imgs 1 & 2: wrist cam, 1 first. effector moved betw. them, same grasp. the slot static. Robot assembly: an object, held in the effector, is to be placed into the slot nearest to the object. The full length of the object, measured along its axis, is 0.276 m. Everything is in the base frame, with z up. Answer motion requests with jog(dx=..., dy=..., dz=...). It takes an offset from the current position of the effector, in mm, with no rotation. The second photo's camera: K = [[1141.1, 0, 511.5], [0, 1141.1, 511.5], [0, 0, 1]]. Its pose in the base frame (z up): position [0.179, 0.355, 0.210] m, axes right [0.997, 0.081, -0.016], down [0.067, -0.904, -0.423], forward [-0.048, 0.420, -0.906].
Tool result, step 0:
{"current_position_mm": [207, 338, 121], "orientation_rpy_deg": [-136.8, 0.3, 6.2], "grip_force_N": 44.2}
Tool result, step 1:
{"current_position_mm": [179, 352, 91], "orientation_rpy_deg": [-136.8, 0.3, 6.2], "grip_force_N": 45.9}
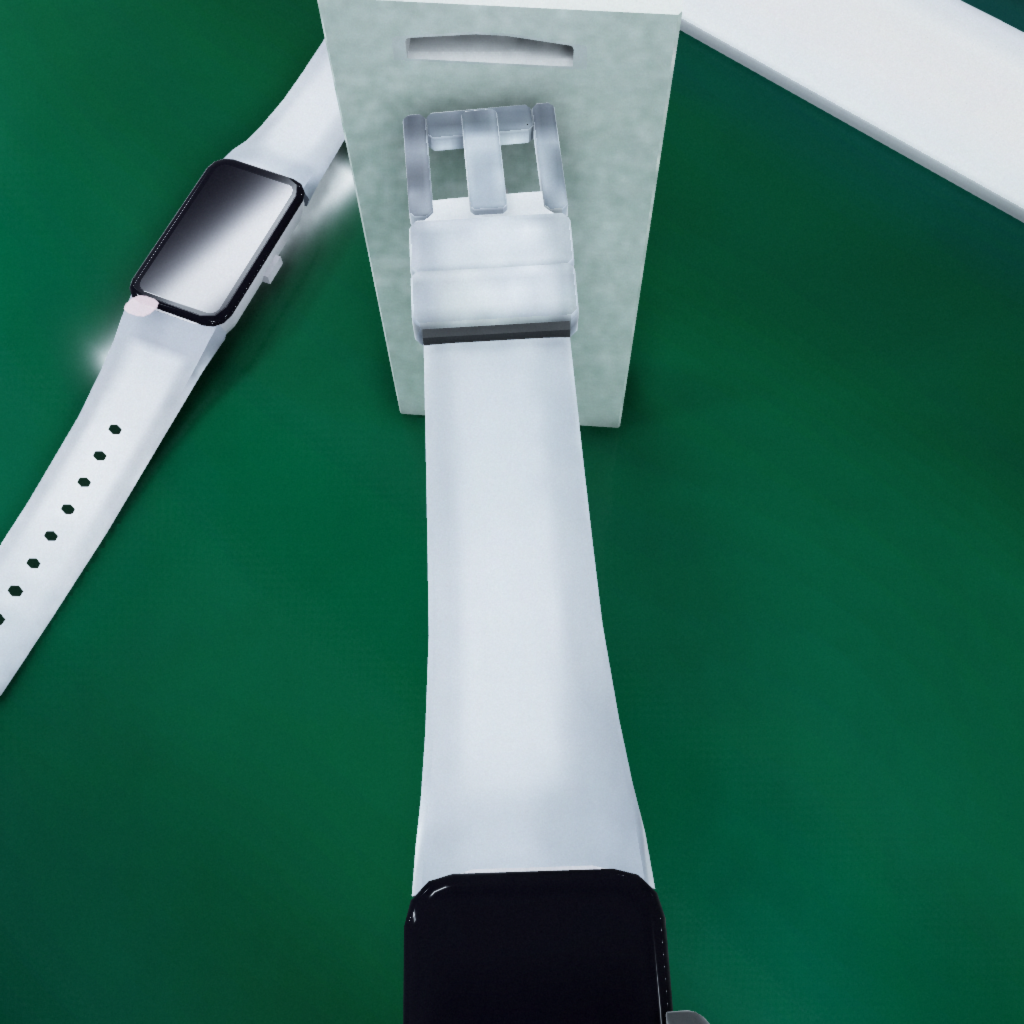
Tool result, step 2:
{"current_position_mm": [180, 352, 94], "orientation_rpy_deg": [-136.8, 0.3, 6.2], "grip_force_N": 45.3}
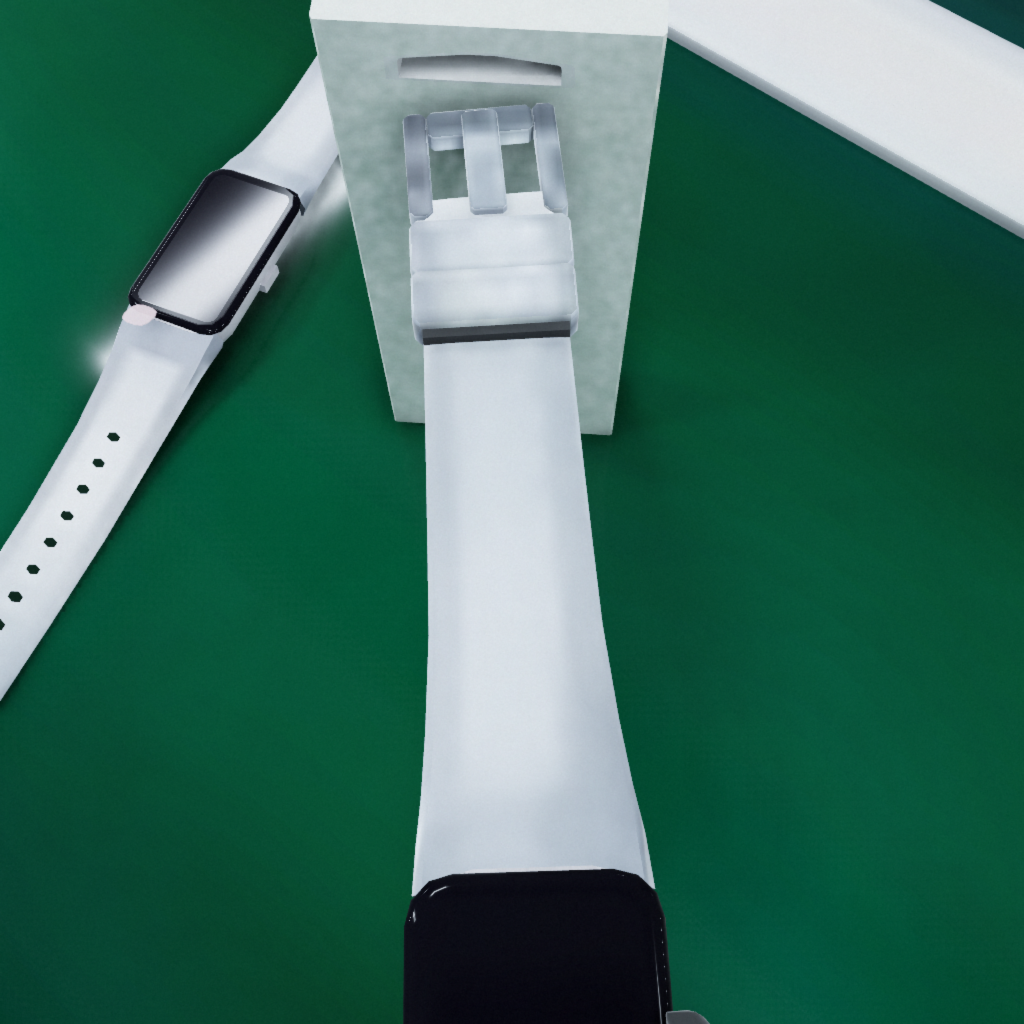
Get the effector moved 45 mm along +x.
jog(dx=45, dy=0, dz=0)
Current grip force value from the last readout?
45.3 N
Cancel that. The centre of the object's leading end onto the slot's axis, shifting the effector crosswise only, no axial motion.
jog(dx=0, dy=0, dz=3)
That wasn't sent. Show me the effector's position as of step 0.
[207, 338, 121]
